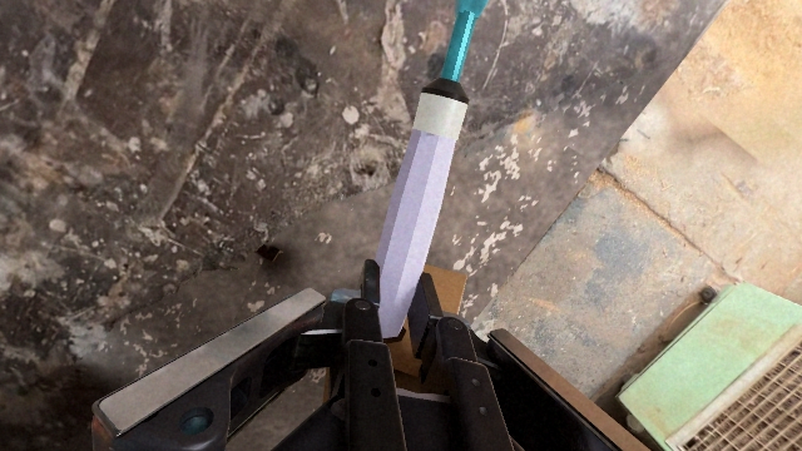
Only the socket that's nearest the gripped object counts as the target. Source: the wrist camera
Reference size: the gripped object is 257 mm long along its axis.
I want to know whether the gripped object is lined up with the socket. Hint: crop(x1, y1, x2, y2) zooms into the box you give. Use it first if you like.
crop(230, 190, 490, 450)
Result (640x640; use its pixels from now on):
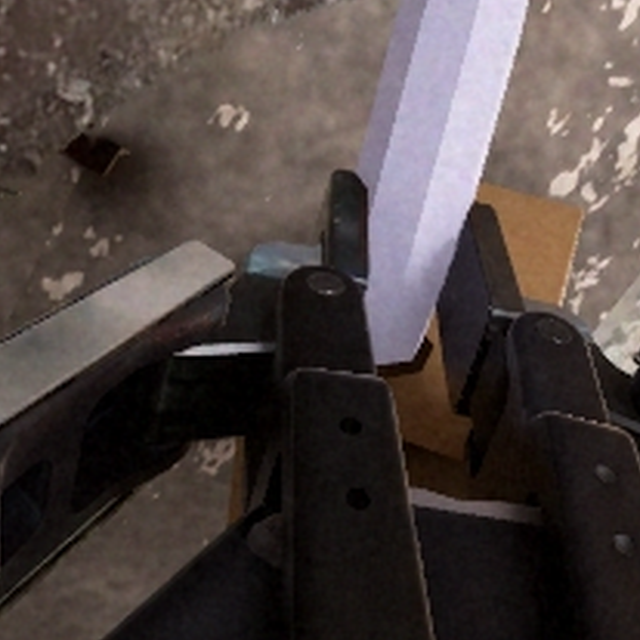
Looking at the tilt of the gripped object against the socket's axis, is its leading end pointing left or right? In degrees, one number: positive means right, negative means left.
-5
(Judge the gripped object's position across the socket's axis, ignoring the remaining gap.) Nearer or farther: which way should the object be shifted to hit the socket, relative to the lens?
Farther
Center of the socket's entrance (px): (376, 341)
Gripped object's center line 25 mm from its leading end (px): (404, 226)
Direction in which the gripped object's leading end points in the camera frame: [-0.24, 0.92, 0.29]
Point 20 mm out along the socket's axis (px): (390, 258)
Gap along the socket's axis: 4.5 mm
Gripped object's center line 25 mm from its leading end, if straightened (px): (393, 223)
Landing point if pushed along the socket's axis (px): (372, 351)
